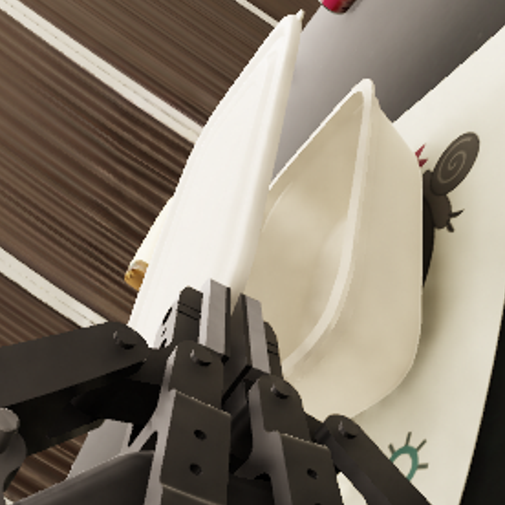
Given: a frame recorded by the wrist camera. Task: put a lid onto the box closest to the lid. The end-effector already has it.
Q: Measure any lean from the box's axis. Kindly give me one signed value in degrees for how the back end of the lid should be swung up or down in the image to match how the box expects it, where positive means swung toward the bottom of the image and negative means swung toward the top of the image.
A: -6°
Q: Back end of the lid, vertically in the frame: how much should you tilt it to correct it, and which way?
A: 6°, up
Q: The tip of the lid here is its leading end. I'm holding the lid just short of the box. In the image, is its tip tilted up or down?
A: Up
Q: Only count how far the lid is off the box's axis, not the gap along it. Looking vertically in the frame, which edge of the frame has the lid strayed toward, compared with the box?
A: The bottom edge
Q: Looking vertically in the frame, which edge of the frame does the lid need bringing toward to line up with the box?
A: The top edge
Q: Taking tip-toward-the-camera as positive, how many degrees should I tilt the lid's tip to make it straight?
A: 5 degrees
